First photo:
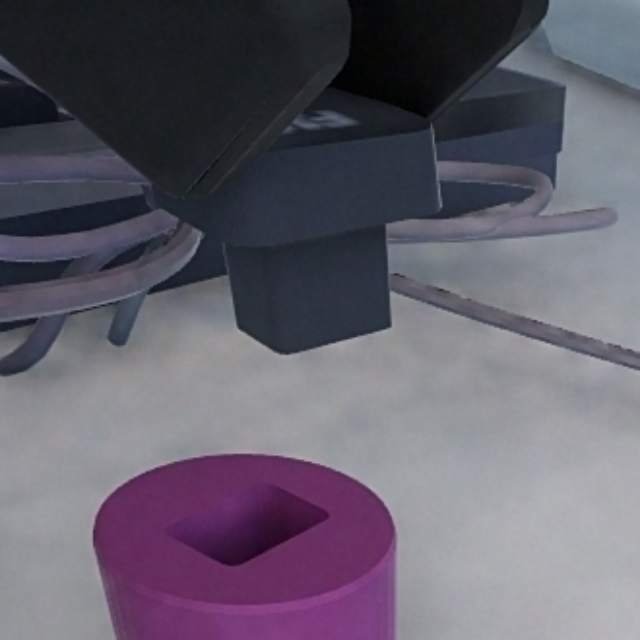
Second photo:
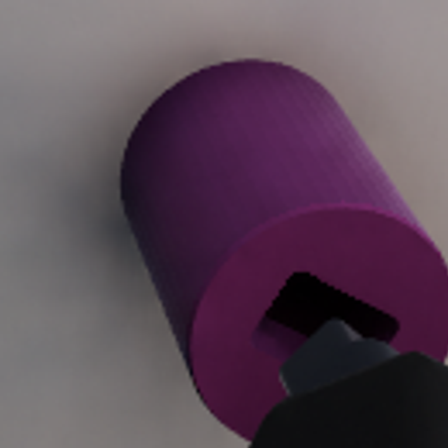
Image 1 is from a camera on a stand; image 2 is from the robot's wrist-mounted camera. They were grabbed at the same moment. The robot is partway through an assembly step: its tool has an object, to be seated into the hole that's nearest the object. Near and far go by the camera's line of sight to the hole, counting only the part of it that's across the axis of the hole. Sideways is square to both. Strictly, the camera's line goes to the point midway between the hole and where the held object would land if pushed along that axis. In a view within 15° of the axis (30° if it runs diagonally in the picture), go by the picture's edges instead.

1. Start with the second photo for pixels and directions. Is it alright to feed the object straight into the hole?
No. Swing the object's tail end 3 degrees towards the camera, pivoting on its leading end. Turn it 12 degrees counterclockwise, as seen from its tail end. Move the object 0.005 m away from the camera. Then slide it straight in.
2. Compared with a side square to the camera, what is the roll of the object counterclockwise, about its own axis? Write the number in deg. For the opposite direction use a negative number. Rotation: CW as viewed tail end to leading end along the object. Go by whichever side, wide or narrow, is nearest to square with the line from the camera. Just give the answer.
19
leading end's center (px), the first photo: [316, 325]
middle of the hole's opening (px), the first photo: [250, 522]
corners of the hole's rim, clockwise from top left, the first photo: [158, 530], [266, 480], [335, 515], [232, 569]
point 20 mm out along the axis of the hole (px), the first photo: [214, 215]
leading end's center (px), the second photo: [346, 378]
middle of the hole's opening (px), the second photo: [325, 332]
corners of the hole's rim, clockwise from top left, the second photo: [296, 267], [404, 322], [353, 396], [244, 343]
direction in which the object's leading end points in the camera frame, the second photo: [-0.24, -0.34, 0.91]
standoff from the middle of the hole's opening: 0.014 m
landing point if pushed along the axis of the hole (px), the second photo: [292, 276]
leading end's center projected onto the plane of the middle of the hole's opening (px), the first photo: [326, 512]
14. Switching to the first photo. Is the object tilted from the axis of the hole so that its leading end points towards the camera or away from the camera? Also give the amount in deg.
0 degrees
